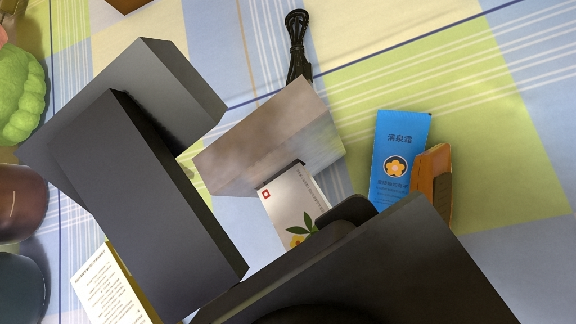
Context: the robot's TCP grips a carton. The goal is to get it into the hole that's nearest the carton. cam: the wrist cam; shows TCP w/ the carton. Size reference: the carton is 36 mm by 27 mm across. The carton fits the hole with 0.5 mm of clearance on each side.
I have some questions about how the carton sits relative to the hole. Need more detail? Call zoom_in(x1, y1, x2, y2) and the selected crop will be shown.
zoom_in(210, 130, 340, 260)
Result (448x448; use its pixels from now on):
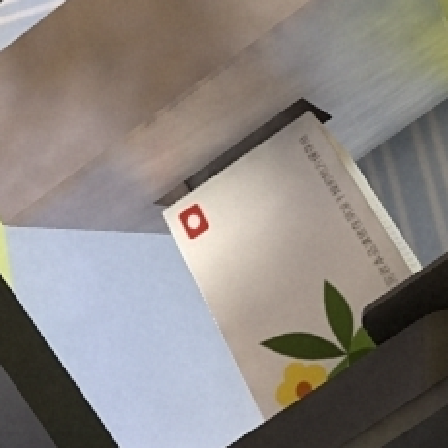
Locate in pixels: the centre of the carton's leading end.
(258, 180)
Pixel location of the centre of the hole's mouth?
(247, 158)
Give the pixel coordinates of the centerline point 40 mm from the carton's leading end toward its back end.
(354, 347)
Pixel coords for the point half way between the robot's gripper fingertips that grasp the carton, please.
(408, 433)
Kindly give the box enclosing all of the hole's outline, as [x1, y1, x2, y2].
[151, 97, 333, 210]
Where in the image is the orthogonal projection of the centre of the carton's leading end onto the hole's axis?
(260, 179)
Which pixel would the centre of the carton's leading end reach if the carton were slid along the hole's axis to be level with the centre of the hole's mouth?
(245, 159)
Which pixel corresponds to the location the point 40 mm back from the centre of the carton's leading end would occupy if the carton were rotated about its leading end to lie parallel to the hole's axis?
(364, 348)
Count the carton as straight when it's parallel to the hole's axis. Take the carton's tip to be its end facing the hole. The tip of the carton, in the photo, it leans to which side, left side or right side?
right
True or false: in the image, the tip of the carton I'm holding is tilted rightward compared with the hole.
True
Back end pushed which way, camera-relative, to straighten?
Away from the camera.
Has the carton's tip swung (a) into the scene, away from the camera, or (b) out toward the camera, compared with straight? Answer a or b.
a
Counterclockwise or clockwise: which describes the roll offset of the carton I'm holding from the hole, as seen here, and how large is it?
Clockwise, 2.6°.
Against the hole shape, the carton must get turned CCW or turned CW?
CCW
